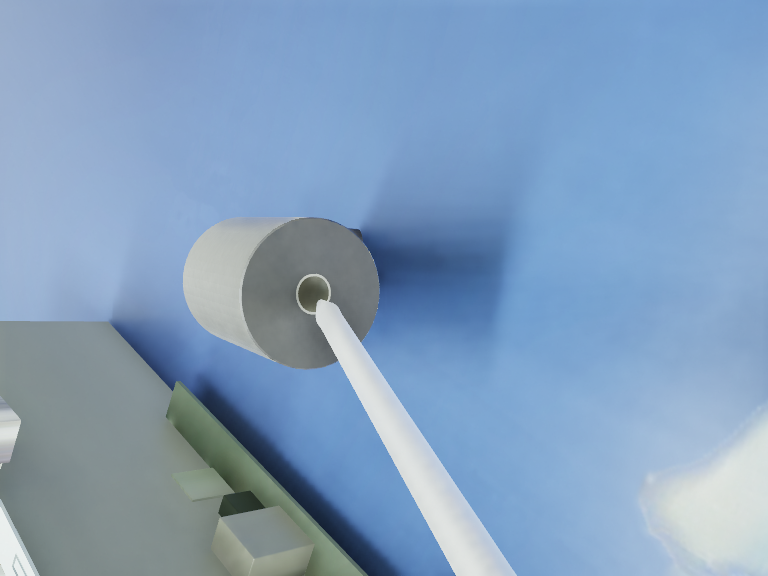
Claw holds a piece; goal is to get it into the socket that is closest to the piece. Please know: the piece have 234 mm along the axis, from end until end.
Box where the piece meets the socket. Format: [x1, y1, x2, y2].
[270, 240, 400, 370]
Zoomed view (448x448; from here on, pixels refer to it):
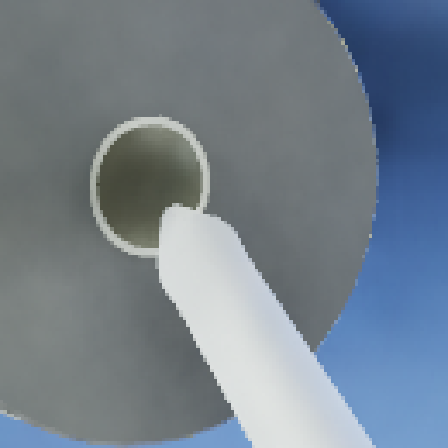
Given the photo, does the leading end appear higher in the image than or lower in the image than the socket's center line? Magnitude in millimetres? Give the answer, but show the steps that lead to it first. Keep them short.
Leading end at x=175, y=219, socket at x=150, y=186
Gap along the axis ≈ 2.4 mm
Pushed straight in, it lands at x=161, y=216
Its miss has a component of 26.6 px down in the image
Scale that way ≈ 14.58 px/mm
Offset = 26.6 / 14.58 = 1.8 mm
=> Lower, 1.8 mm
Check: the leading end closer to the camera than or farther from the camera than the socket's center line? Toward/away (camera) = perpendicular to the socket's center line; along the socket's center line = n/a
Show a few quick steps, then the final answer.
Leading end at x=175, y=219, socket at x=150, y=186
Gap along the axis ≈ 2.4 mm
Pushed straight in, it lands at x=161, y=216
Its miss has a component of 17.1 px farther from the camera
Scale that way ≈ 13.27 px/mm
Offset = 17.1 / 13.27 = 1.3 mm
=> Farther
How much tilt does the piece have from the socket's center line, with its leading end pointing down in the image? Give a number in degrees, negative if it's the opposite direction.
-13
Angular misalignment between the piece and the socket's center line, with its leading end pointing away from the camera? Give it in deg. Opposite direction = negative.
+14
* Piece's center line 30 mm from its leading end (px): x=249, y=359
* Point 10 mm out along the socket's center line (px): x=212, y=199
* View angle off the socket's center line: 25°
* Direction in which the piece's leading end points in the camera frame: [-0.22, -0.25, 0.94]
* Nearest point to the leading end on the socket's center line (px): x=164, y=189
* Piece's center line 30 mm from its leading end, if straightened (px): x=389, y=268
